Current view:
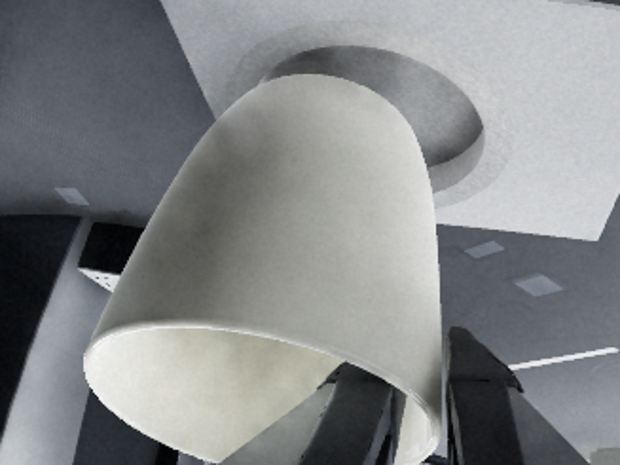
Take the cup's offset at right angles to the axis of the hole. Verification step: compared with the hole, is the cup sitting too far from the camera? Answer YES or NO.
YES

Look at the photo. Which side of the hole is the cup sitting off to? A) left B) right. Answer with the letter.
A

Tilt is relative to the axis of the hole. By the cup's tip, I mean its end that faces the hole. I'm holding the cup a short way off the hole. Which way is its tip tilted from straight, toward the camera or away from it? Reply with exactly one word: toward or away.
away
